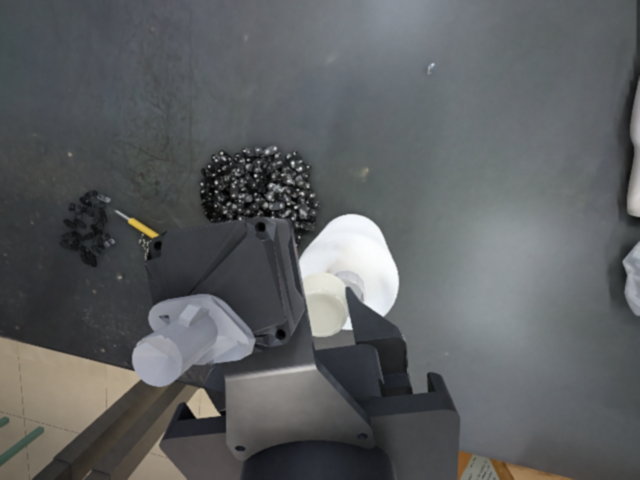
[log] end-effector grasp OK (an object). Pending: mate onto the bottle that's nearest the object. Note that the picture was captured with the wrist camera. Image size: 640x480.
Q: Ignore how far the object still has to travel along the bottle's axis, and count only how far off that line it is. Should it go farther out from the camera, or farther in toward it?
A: Farther out from the camera, 1.6 mm.
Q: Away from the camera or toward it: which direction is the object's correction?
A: Away from the camera.
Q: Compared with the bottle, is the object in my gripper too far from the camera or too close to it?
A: It's too close to the camera.
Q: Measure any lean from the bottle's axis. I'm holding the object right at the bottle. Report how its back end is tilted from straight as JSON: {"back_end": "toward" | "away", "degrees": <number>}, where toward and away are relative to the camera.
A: {"back_end": "away", "degrees": 5}
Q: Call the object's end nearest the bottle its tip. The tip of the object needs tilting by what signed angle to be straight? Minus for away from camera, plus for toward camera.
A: -5°
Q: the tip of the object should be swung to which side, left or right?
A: right
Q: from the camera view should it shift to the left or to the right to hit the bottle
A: to the right
